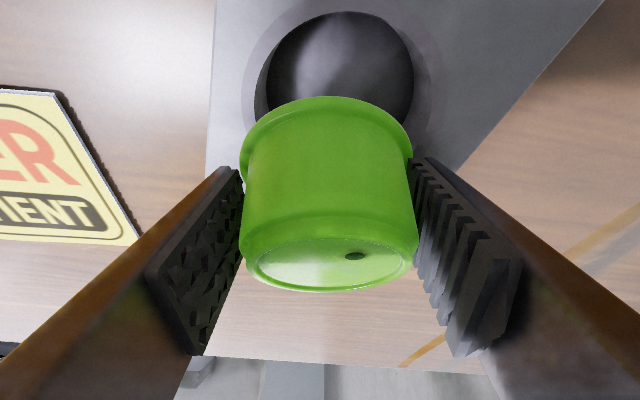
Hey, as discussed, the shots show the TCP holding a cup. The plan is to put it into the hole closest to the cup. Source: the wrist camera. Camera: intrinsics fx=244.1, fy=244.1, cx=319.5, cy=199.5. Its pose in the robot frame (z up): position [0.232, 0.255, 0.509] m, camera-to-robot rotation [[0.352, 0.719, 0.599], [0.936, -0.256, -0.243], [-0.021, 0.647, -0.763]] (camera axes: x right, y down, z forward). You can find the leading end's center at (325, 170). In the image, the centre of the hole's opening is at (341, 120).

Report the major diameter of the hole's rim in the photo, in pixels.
182 px
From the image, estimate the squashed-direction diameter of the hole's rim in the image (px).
172 px
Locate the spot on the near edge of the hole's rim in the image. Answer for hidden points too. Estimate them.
(339, 11)
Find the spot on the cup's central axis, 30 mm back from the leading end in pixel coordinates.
(328, 266)
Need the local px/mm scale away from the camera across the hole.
3.2
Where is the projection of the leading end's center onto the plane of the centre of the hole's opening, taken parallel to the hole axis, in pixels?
(325, 153)
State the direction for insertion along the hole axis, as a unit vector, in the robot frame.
[0.00, 0.00, -1.00]
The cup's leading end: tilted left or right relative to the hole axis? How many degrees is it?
left, 1°
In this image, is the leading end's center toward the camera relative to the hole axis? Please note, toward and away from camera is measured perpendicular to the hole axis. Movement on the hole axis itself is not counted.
no
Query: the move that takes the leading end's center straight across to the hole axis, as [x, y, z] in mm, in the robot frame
[-9.2, 8.4, 0.0]
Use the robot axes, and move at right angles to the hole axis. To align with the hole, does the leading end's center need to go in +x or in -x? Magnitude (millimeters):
-x, 9 mm
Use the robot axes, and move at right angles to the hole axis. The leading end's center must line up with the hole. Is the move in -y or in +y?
+y
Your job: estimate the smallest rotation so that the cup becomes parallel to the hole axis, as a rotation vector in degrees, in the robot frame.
[-3, -14, 0]
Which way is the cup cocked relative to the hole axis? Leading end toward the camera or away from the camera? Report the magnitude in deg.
toward, 15°
